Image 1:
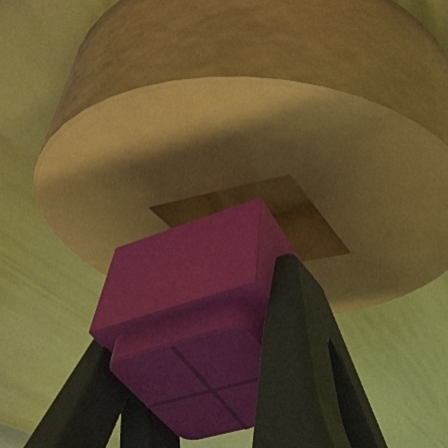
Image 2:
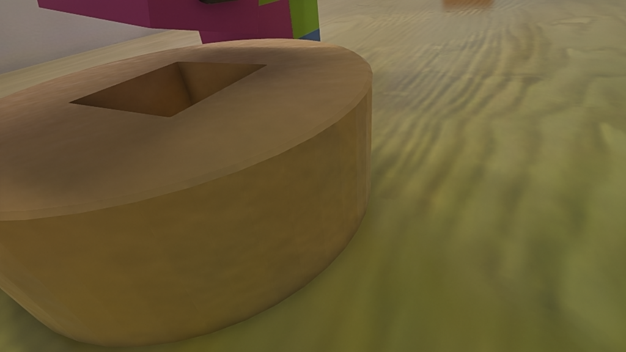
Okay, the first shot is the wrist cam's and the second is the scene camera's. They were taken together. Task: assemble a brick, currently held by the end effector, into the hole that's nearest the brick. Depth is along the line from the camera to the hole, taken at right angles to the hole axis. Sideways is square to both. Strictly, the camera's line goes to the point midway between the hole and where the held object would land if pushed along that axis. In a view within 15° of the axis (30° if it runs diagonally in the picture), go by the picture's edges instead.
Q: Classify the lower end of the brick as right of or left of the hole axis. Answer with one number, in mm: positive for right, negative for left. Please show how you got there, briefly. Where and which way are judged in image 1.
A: Leading end at (225, 277), hole at (253, 231)
Gap along the axis ≈ 12.3 mm
Pushed straight in, it lands at (230, 223)
Its miss has a component of 22.7 px left
Scale that way ≈ 4.69 px/mm
Offset = 22.7 / 4.69 = 4.8 mm
So: -4.8

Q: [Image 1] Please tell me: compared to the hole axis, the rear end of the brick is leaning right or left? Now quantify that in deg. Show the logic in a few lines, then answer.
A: Leading end at (225, 277)
20 mm back along its center line: (214, 367)
If it were straight, that would be at (213, 381)
The difference has a component of 0.3 px right
At about 5.71 px/mm, that's 0.3 / 5.71 = 0.1 mm
Its rear end leans asin(0.1 / 20) = 0° that way
So: 0°

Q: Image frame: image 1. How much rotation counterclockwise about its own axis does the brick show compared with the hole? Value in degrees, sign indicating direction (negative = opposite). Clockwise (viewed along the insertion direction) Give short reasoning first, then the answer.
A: Across its leading end, its midline runs from (157, 298) to (297, 254)
Matched to the hole, that would run from (157, 297) to (298, 255)
So it's rolled about 0°
So: 0

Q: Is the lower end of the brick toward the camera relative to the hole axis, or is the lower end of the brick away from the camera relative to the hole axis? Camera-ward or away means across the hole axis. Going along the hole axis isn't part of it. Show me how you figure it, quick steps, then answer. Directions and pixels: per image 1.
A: Image 1: leading end at (225, 277), hole at (253, 231)
Image 2: leading end at (160, 22), hole at (174, 82)
Let g be the gap along the axis, d the offset away from image 1's camera, and s the offset to the right in image 1
s ≈ -4.8 mm
In image 1 it looks 9.5 mm out along the axis: 0.87 g + 0.5 d + 0.01 s = 9.5
In image 2 it looks 1.7 mm across the axis (right is positive): -0.99 d + 0.12 s = 1.7
Solving: g = 12.3 mm, d = -2.3 mm
So: toward

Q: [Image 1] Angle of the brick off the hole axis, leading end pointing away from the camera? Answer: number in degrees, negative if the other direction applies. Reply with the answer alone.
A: +15

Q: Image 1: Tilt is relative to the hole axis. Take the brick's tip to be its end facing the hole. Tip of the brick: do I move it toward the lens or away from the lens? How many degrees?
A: Toward the lens, 15°
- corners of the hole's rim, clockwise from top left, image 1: (147, 207), (290, 173), (351, 253), (224, 275)
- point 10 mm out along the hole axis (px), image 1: (249, 274)
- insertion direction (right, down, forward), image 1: [0.07, -0.77, 0.64]
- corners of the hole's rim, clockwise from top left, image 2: (67, 102), (177, 61), (268, 64), (170, 117)
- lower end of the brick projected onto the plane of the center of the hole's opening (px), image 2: (179, 75)

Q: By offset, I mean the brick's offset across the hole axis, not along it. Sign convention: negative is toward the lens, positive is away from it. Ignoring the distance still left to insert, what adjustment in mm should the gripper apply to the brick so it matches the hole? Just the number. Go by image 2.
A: -5.1

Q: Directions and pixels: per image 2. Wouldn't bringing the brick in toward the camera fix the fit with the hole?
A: Yes
